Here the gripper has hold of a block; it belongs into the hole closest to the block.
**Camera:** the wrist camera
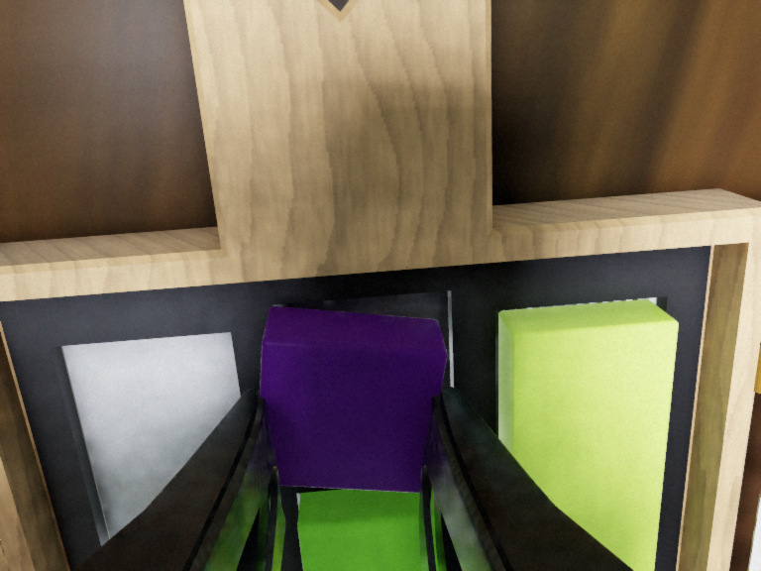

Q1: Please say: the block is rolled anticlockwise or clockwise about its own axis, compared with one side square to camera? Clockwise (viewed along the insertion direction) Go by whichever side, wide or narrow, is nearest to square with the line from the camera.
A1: Clockwise
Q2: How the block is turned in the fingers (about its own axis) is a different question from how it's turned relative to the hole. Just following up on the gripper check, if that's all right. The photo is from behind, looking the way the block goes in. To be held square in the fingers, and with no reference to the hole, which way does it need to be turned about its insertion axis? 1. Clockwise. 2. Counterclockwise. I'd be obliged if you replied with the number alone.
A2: 2
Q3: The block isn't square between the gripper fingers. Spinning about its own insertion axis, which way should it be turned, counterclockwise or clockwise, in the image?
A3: counterclockwise
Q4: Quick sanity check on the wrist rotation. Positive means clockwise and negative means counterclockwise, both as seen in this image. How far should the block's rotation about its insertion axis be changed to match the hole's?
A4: -10.1°
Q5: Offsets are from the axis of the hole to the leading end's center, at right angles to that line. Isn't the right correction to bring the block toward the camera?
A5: No
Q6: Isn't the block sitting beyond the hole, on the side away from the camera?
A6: No
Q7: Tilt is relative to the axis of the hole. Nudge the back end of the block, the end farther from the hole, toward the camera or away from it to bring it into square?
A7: Toward the camera
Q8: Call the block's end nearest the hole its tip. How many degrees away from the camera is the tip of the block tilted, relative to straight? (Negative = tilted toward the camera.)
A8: -6.5°
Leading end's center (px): (347, 381)
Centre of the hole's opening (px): (368, 378)
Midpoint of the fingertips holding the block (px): (346, 421)
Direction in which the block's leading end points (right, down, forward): [-0.05, -0.43, 0.90]
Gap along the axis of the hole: 2.2 mm
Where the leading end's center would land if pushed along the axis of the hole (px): (347, 376)
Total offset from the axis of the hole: 3.7 mm
